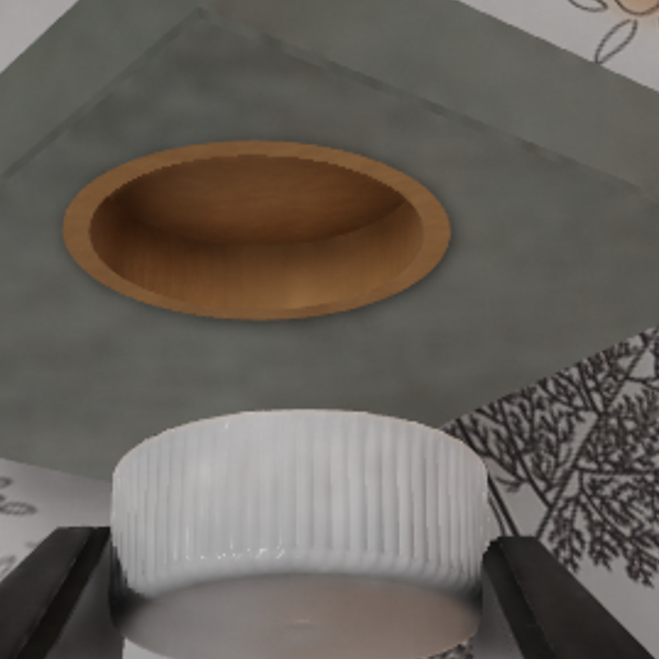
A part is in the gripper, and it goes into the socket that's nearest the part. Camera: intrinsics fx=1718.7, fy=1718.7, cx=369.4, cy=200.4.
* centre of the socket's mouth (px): [257, 239]
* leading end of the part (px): [300, 481]
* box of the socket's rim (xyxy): [88, 155, 423, 309]
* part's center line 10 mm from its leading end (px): [301, 592]
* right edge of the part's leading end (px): [485, 480]
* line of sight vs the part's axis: 69°
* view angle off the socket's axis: 63°
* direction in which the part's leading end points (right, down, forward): [-0.02, -0.87, 0.50]
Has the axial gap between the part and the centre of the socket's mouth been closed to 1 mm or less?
no
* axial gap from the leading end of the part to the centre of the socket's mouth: 28 mm
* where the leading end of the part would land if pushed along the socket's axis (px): [300, 198]
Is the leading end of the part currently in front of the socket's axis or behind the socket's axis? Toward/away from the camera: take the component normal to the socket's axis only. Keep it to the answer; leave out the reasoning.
in front
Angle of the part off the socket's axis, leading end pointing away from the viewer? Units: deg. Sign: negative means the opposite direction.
1
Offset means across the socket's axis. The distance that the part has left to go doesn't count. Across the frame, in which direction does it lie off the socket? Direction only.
right
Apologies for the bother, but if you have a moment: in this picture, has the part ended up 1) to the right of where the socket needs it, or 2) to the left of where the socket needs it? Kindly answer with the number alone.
1
